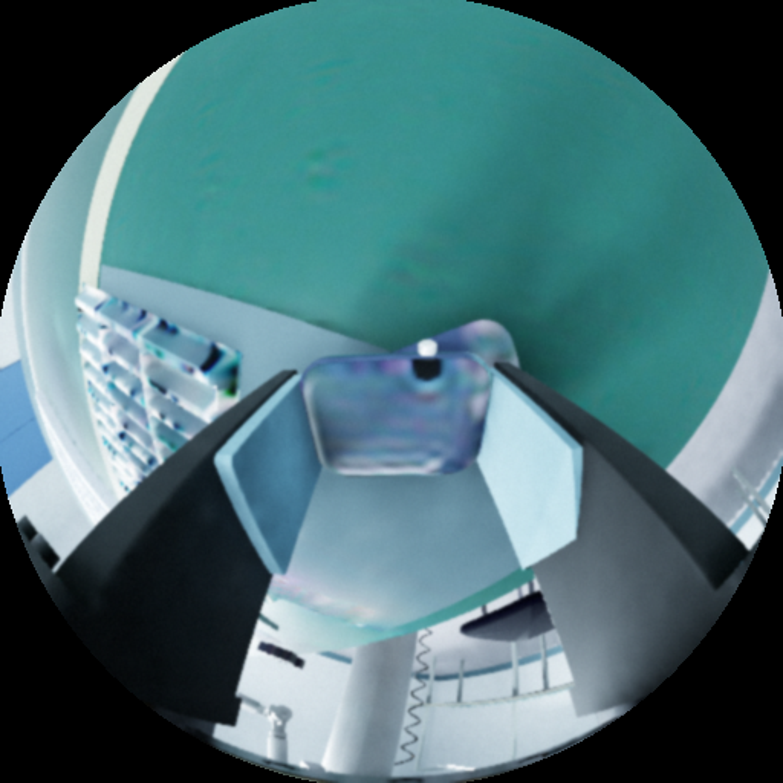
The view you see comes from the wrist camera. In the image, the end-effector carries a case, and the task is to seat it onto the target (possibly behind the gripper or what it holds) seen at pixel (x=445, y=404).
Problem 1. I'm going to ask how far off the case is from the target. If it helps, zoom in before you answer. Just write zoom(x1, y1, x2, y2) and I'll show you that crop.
zoom(170, 180, 560, 570)
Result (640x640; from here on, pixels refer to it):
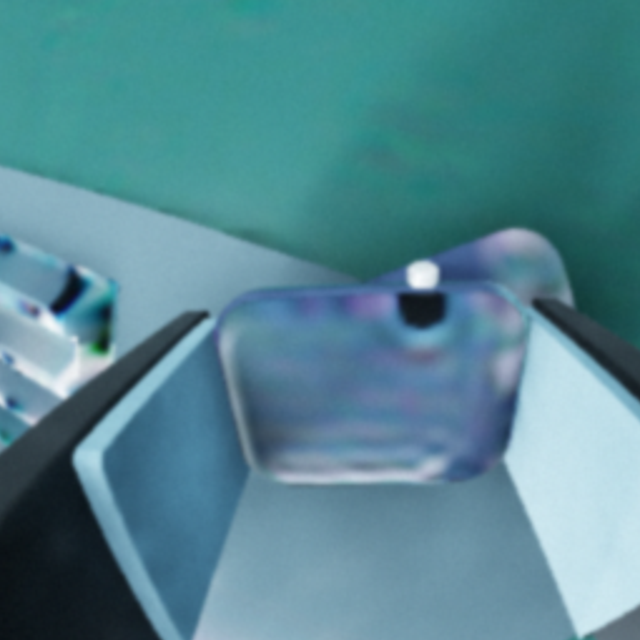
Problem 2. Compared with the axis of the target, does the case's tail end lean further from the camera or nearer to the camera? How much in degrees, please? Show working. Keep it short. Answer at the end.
If it were straight, the case would be seen about 29° from end-on
It's seen about 33° from end-on
Its tail end leans 33 - 29 = 4° further from the camera, so its leading end points nearer to the camera
So: 4° further
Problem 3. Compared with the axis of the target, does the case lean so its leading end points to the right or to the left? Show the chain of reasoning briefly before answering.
Leading end at (373, 377)
10 mm back along its center line: (374, 417)
If it were straight, that would be at (362, 411)
The difference has a component of 12.2 px to the right
At about 7.34 px/mm, that's 12.2 / 7.34 = 1.7 mm
Its tail end leans asin(1.7 / 10) = 10° that way, so its leading end points to the left
So: Left
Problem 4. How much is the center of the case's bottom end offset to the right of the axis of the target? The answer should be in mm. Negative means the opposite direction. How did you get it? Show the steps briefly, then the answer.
Leading end at (373, 377), target at (452, 367)
Gap along the axis ≈ 8.7 mm
Pushed straight on, it lands at (380, 354)
Its miss has a component of 73.2 px to the left
Scale that way ≈ 5.82 px/mm
Offset = 73.2 / 5.82 = 12.6 mm
So: -12.6
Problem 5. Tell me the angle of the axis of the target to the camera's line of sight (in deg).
26
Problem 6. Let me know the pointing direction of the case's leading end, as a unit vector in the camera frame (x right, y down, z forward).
[0.00, -0.49, 0.87]
